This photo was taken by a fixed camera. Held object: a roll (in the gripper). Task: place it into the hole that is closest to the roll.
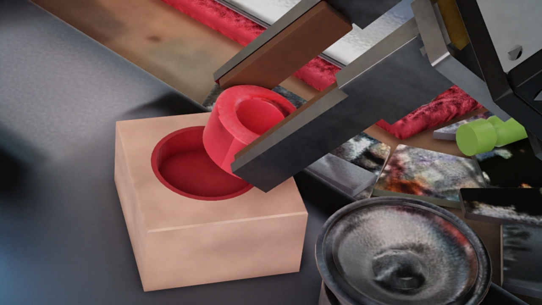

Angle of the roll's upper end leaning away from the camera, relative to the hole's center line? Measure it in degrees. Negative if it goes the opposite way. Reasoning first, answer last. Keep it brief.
Bottom at (246, 149)
10 mm back along its center line: (256, 128)
If it were straight, that would be at (249, 126)
The difference has a component of 0.4 px toward the camera
At about 1.96 px/mm, that's 0.4 / 1.96 = 0.2 mm
Its upper end leans asin(0.2 / 10) = 1° that way, so its bottom points away from the camera
Answer: -1
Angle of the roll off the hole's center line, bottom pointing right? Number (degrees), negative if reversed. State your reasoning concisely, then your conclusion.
Bottom at (246, 149)
10 mm back along its center line: (256, 128)
If it were straight, that would be at (249, 126)
The difference has a component of 7.5 px right
At about 3.07 px/mm, that's 7.5 / 3.07 = 2.4 mm
Its upper end leans asin(2.4 / 10) = 14° that way, so its bottom points left
Answer: -14
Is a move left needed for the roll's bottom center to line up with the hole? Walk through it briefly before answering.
Bottom at (246, 149), hole at (207, 162)
Gap along the axis ≈ 7.6 mm
Pushed straight in, it lands at (244, 166)
Its miss has a component of 37.4 px right
Scale that way ≈ 2.99 px/mm
Offset = 37.4 / 2.99 = 12.5 mm
Answer: Yes
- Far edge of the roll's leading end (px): (249, 119)
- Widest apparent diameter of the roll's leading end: 93 px
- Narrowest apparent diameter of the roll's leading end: 60 px
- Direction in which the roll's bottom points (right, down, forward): [-0.33, 0.69, 0.64]
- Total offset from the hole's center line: 12.5 mm
